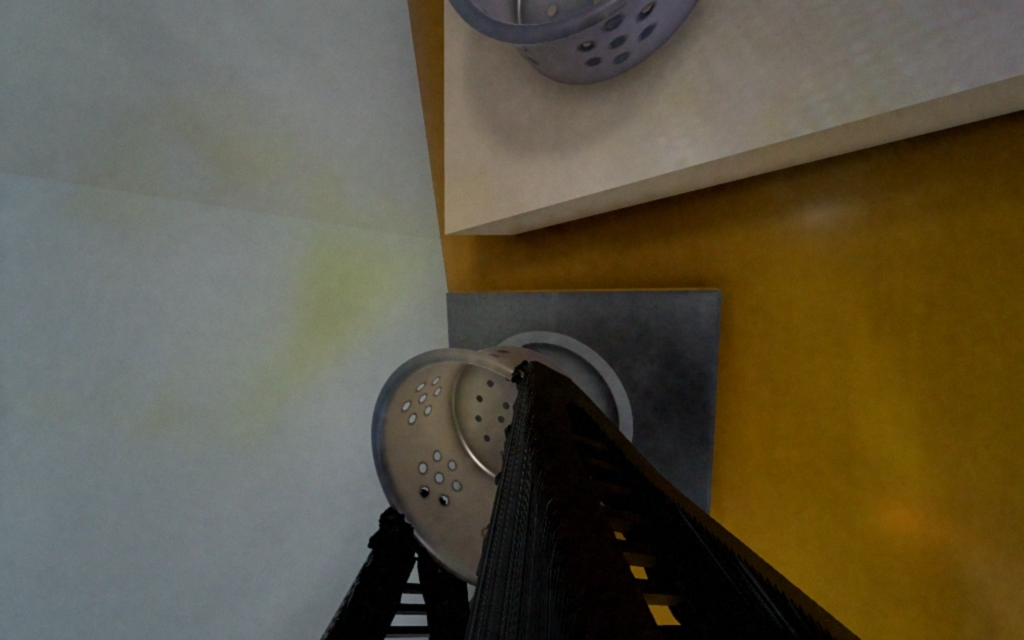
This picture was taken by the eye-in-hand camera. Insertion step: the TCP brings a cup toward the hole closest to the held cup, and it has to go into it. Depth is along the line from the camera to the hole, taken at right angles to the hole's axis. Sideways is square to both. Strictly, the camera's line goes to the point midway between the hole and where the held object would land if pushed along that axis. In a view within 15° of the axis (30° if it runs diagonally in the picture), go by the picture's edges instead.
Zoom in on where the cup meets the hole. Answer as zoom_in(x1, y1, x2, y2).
zoom_in(400, 230, 710, 540)
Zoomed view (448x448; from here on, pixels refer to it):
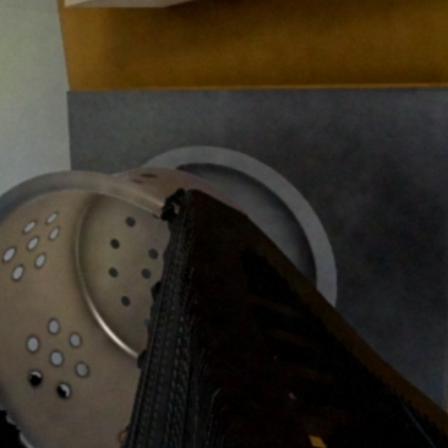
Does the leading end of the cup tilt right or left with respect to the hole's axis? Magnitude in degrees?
3° left
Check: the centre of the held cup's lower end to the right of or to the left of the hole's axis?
left
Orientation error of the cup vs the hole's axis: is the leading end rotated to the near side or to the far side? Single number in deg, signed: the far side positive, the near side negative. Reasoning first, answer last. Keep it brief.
If it were straight, the cup would be seen about 36° from end-on
It's seen about 36° from end-on
Its rear end leans 36 - 36 = 0°
Final answer: 0
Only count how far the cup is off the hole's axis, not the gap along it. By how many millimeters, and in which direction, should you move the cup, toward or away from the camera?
6.4 mm away from the camera
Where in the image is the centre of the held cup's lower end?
x=168, y=273
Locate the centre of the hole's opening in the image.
x=208, y=264
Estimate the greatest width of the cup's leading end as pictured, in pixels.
229
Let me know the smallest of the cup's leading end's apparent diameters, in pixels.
184
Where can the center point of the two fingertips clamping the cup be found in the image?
x=107, y=307
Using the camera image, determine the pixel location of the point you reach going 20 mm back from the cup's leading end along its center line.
x=133, y=313
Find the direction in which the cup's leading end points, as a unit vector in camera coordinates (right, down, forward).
[0.41, -0.17, 0.90]
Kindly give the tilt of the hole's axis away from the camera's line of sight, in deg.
31
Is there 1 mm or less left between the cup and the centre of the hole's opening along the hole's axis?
no
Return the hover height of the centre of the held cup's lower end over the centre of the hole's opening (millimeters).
28.5
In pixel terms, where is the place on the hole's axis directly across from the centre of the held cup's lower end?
x=170, y=305
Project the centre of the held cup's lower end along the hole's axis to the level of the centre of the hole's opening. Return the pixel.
x=206, y=238
